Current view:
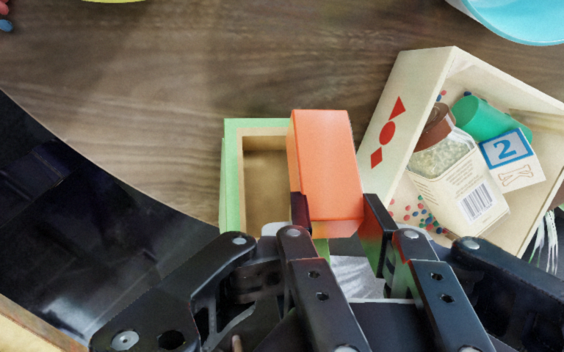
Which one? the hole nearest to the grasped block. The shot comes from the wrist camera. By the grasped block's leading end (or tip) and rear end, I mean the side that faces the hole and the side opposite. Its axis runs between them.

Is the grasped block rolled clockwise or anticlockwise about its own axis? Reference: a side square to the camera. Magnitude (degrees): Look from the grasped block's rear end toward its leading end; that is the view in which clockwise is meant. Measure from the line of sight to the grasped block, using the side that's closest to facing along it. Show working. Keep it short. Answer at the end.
Across its leading end, its midline runs from (289, 186) to (341, 185)
Square to the camera, that would run from (292, 173) to (340, 198)
So it's rolled about 32° anticlockwise
Final answer: 32 degrees anticlockwise
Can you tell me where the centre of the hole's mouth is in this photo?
(272, 182)
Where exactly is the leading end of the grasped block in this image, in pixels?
(316, 185)
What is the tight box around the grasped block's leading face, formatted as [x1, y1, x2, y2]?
[285, 139, 350, 240]
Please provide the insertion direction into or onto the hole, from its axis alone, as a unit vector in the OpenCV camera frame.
[-0.11, 0.44, 0.89]
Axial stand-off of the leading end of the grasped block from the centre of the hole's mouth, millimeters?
0.8 mm
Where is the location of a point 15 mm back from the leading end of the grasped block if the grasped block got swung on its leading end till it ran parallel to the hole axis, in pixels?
(321, 173)
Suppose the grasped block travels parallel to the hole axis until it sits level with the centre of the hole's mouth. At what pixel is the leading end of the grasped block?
(315, 186)
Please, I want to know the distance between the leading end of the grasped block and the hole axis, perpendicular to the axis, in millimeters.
24.0
